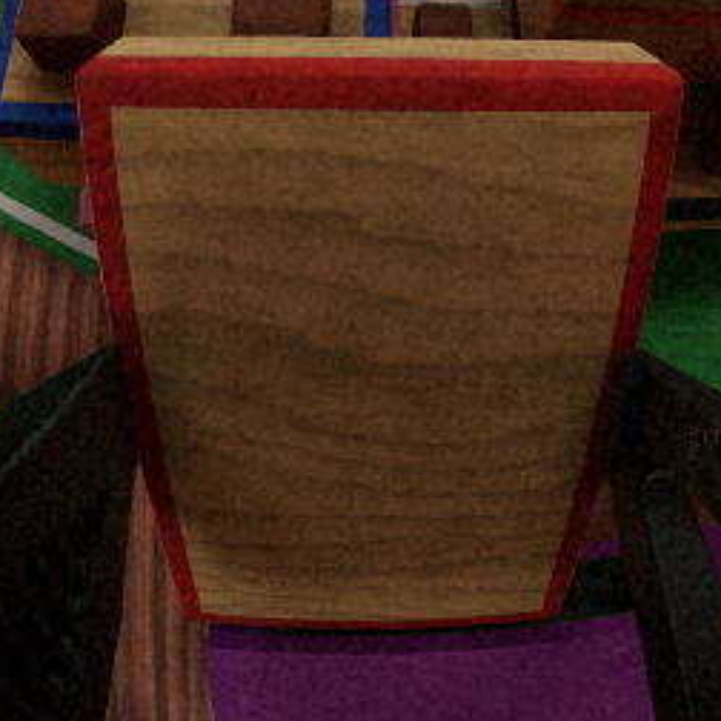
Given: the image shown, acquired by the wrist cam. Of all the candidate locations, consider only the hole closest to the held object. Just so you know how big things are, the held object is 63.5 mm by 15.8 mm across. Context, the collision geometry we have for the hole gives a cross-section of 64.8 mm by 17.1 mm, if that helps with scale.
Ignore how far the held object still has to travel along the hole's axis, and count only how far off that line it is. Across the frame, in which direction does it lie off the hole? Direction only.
left
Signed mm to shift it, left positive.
-18 mm
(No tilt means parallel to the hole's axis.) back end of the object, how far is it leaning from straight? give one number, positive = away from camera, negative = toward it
-16°
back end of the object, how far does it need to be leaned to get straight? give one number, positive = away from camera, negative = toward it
+16°
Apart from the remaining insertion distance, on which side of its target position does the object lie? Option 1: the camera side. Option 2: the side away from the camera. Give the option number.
1
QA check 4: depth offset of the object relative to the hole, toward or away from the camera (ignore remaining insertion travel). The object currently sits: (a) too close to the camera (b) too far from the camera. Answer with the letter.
a
